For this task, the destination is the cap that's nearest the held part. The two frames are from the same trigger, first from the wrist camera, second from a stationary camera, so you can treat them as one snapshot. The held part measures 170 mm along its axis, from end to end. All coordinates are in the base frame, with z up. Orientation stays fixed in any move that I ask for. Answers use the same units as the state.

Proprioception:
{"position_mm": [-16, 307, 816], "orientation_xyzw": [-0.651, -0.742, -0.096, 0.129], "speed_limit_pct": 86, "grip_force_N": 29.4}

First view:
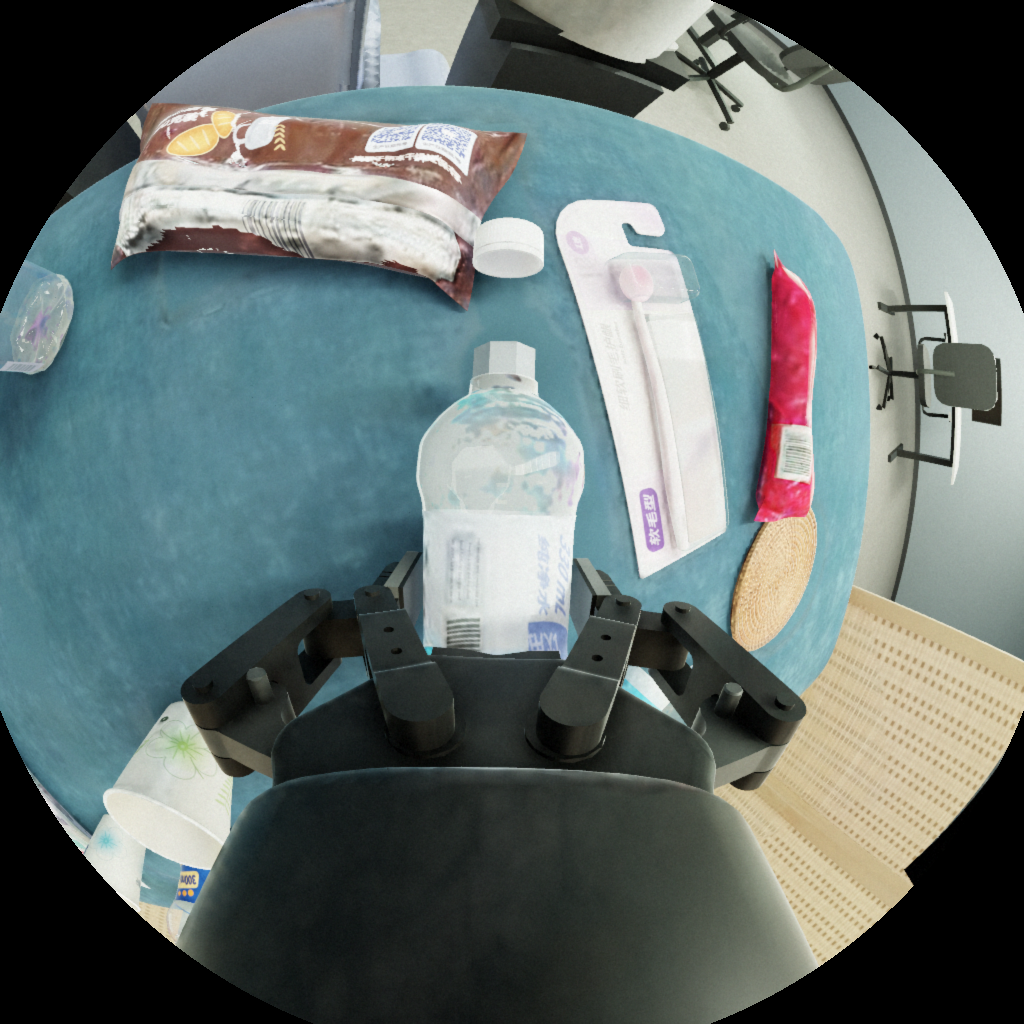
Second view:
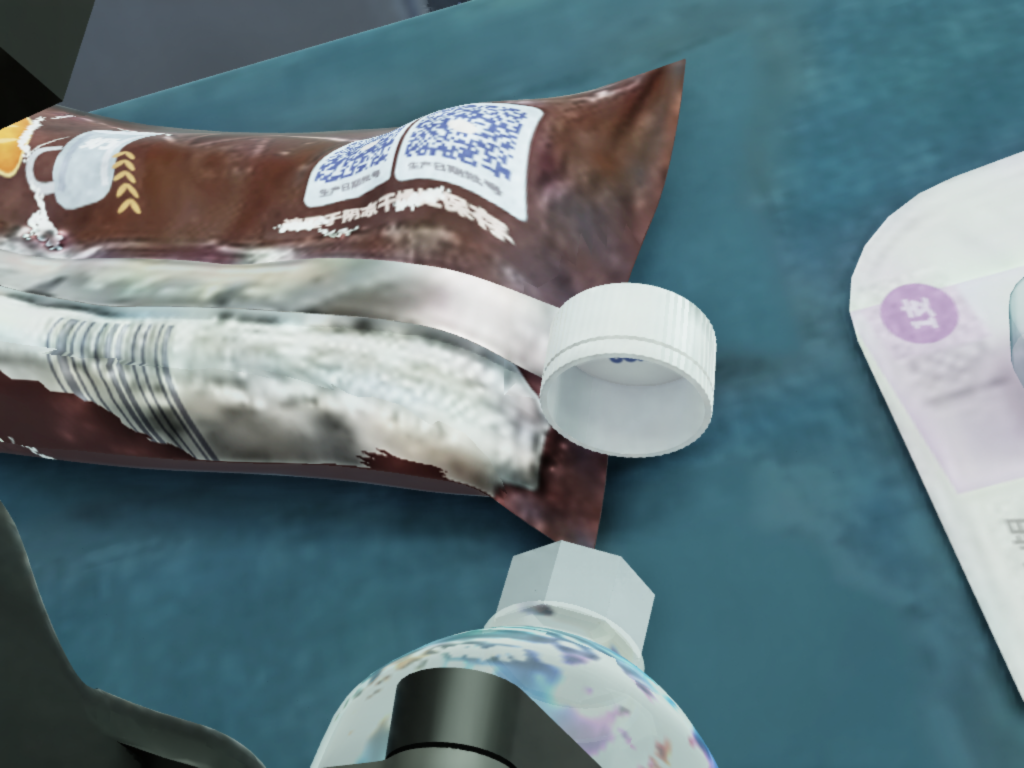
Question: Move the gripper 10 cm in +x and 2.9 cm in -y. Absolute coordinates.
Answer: [84, 278, 816]
